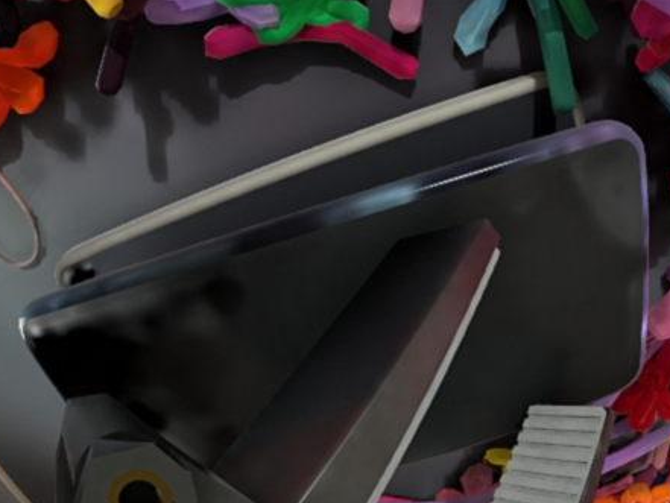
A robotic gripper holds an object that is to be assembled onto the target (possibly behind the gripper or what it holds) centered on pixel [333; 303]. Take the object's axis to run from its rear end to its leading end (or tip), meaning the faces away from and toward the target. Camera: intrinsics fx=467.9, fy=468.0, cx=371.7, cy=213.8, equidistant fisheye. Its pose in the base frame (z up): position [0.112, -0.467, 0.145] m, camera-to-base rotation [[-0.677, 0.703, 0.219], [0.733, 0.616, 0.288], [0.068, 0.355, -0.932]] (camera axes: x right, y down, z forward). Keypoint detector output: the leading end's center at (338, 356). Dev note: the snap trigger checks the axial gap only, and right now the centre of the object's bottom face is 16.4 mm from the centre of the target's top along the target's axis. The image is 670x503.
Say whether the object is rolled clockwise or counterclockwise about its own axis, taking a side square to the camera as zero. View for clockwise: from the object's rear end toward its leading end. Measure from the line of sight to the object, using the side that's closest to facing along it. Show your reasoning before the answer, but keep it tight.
Across its leading end, its midline runs from (90, 408) to (634, 258)
Square to the camera, that would run from (53, 339) to (622, 337)
So it's rolled about 19° counterclockwise
So: counterclockwise

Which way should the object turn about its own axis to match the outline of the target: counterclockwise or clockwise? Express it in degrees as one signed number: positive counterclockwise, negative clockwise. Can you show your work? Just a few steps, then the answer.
Across its leading end, its midline runs from (90, 408) to (634, 258)
Matched to the target, that would run from (97, 416) to (634, 246)
So it's rolled about 3° clockwise
So: 3

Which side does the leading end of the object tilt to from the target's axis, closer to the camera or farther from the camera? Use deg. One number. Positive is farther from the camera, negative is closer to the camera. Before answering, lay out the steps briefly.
If it were straight, the object would be seen about 38° from end-on
It's seen about 38° from end-on
Its rear end leans 38 - 38 = 0°
So: 0

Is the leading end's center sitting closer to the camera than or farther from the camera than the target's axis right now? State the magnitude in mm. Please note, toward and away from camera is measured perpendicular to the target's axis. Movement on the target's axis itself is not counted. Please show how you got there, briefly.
Leading end at (338, 356), target at (333, 303)
Gap along the axis ≈ 16.4 mm
Pushed straight on, it lands at (338, 321)
Its miss has a component of 17.7 px farther from the camera
Scale that way ≈ 2.95 px/mm
Offset = 17.7 / 2.95 = 6.0 mm
So: farther, 6.0 mm

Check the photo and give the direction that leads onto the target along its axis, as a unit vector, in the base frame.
[0.00, 0.00, -1.00]

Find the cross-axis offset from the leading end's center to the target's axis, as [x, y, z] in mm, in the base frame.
[-3.7, -4.9, 0.0]
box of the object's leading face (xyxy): [19, 111, 633, 487]
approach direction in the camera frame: [-0.07, -0.36, 0.93]
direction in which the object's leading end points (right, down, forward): [-0.07, -0.36, 0.93]
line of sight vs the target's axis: 32 degrees
